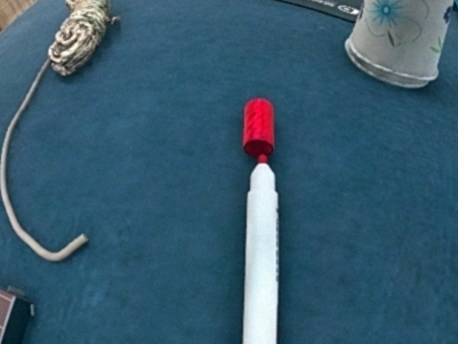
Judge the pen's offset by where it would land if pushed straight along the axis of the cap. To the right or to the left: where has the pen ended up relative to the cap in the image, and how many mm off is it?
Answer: To the right, 2 mm

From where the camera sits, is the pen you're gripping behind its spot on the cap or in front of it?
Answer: Behind

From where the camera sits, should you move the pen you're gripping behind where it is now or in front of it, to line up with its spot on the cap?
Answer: In front

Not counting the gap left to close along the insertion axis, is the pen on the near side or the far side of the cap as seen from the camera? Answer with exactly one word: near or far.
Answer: far
